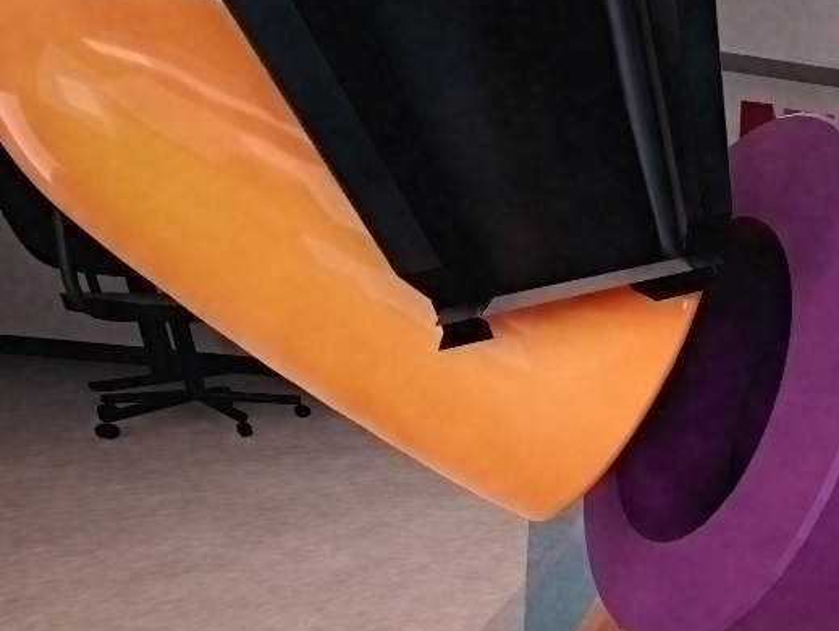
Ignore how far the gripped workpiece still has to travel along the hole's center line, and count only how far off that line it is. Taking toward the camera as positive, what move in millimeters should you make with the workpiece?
2.0 mm
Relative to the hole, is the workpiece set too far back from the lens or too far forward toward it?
Too far back from the lens, 2.0 mm.
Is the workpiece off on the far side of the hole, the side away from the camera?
Yes
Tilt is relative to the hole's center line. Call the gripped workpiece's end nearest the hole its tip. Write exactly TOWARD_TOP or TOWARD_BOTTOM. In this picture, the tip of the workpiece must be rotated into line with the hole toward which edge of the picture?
TOWARD_TOP
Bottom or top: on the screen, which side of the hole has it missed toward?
bottom
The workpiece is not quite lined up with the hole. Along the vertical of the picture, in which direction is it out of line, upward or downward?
Downward
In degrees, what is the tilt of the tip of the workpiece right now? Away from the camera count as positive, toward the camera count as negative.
-4.2°
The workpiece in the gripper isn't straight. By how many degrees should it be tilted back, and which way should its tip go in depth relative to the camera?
4.2°, tip away from the camera
